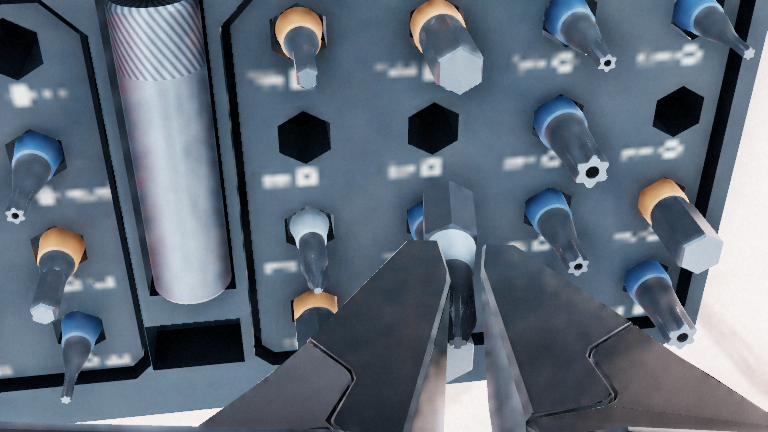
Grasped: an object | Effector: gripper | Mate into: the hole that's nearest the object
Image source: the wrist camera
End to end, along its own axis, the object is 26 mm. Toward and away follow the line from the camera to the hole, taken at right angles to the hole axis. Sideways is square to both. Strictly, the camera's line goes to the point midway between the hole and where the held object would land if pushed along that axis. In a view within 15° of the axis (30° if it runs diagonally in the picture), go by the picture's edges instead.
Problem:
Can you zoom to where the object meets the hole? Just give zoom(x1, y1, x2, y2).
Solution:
zoom(300, 70, 640, 410)
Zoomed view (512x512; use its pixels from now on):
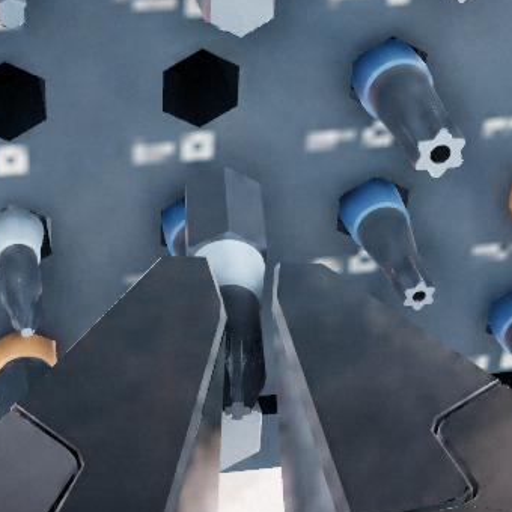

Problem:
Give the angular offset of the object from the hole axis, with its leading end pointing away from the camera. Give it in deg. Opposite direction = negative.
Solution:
-2.0

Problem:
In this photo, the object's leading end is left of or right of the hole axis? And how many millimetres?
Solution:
1.8 mm left

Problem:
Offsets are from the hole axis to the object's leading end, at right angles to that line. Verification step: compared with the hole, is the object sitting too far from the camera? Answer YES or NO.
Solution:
YES

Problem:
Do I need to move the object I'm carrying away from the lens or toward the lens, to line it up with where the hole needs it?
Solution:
I need to move it toward the lens.

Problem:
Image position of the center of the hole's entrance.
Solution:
(201,88)

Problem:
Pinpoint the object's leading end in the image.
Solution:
(221,195)

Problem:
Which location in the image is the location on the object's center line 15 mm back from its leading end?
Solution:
(230,311)

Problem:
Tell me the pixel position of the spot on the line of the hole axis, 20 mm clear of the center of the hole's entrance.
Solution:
(248,203)

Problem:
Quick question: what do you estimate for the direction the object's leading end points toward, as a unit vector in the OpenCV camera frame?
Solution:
[0.01, -0.62, 0.78]

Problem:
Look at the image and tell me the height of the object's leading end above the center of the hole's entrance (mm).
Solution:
11.4

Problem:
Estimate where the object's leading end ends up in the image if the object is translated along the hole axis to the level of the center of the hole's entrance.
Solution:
(197,132)
